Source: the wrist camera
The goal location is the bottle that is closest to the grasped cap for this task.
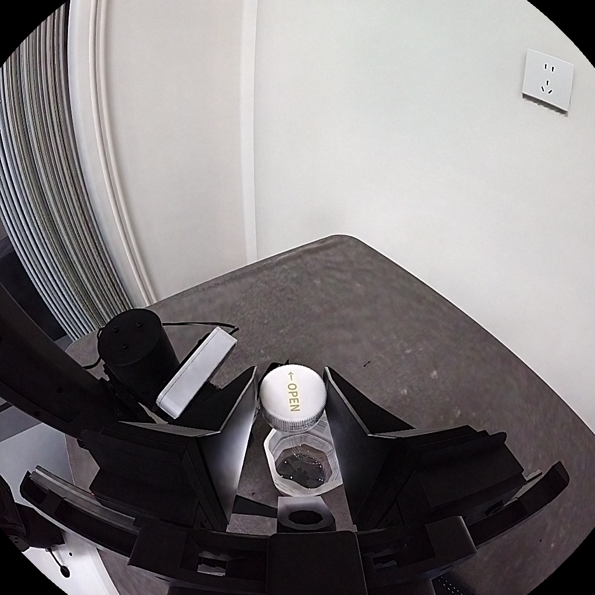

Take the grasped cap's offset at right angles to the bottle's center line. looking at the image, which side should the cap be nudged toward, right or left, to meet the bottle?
right

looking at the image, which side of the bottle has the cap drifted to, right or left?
left

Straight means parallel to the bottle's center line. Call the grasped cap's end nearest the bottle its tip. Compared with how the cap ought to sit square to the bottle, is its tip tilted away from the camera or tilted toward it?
Toward it

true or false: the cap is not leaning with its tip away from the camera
true

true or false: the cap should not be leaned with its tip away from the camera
false

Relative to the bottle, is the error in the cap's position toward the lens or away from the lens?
Away from the lens

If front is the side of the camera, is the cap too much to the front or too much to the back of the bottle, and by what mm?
Too much to the back, 5.3 mm.

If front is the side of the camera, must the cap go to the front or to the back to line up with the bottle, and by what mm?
To the front, 5.3 mm.
